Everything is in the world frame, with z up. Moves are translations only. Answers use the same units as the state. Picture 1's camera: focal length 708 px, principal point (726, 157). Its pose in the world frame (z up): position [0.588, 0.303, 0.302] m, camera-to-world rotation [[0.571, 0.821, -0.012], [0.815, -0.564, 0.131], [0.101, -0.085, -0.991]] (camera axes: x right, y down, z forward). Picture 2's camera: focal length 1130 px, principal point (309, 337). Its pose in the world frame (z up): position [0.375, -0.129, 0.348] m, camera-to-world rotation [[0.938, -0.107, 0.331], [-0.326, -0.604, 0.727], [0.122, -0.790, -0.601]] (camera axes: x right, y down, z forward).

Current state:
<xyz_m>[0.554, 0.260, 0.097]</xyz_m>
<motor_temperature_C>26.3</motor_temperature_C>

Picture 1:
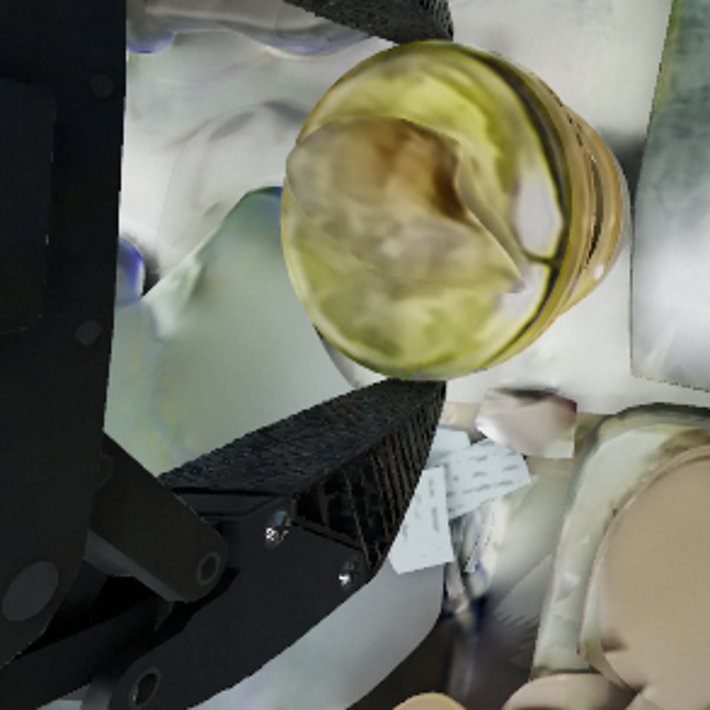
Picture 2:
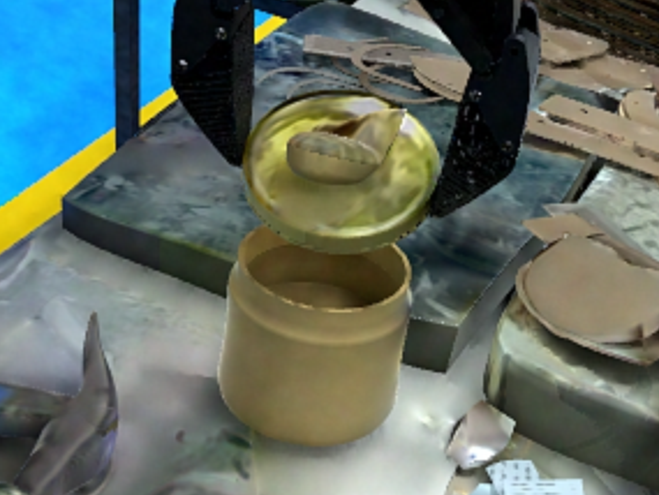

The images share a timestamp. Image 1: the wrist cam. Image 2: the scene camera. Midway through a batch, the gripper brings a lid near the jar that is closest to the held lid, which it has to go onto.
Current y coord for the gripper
0.260
